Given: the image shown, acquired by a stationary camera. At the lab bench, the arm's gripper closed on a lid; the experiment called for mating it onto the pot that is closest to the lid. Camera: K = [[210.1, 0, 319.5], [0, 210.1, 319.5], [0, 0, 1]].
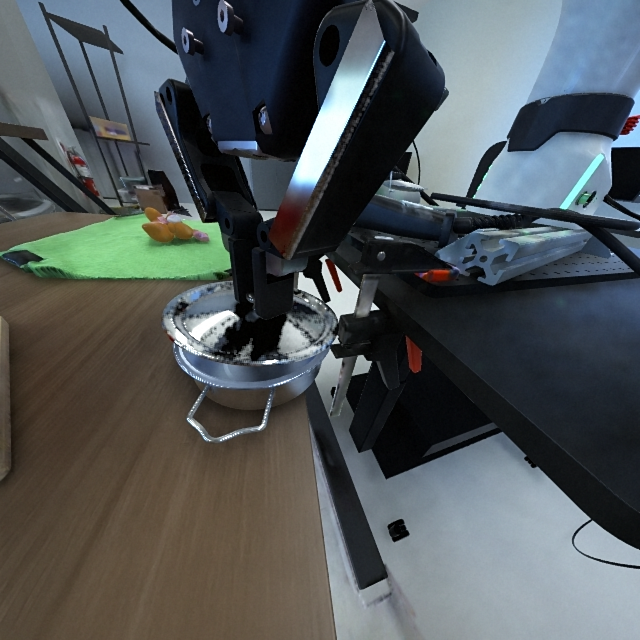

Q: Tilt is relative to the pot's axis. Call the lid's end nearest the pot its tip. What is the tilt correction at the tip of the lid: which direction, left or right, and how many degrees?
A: Right, 7°
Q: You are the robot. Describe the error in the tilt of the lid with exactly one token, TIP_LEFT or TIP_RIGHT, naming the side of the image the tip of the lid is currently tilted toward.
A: TIP_LEFT
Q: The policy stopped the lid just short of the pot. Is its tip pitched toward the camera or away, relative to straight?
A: Its tip is pitched toward the camera.
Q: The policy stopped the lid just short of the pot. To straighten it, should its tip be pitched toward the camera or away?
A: Its tip should be pitched away from the camera.
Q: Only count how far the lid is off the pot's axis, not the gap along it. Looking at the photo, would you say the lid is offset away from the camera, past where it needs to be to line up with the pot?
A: No
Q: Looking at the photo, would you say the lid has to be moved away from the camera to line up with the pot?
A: Yes
